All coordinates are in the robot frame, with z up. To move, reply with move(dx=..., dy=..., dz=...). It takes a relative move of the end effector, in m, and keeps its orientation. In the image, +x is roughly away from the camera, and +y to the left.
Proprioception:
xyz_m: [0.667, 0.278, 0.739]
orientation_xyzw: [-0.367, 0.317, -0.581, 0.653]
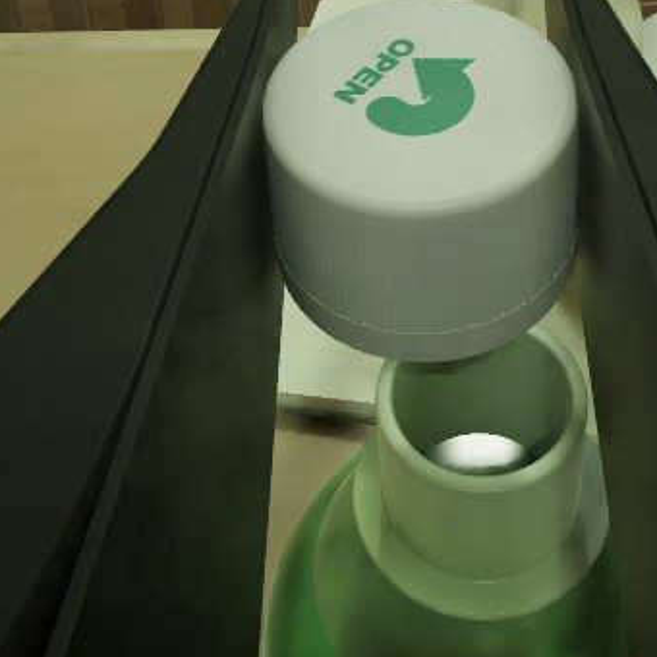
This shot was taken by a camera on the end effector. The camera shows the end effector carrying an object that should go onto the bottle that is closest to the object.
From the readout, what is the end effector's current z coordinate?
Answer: 0.739
